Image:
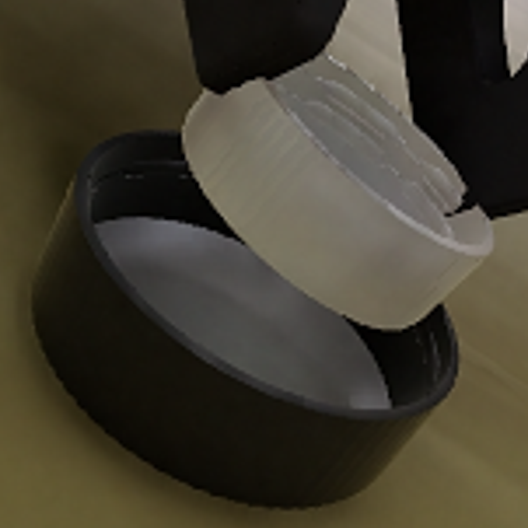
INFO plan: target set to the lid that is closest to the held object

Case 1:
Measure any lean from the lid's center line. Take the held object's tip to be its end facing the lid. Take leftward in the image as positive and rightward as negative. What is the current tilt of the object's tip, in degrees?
9°

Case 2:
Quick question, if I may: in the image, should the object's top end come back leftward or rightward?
It should come back 9° leftward.

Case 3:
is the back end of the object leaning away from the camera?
yes

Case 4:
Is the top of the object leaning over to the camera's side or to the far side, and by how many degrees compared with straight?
To the far side, 4 degrees.

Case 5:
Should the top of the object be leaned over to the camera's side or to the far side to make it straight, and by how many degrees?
To the camera's side, 4 degrees.
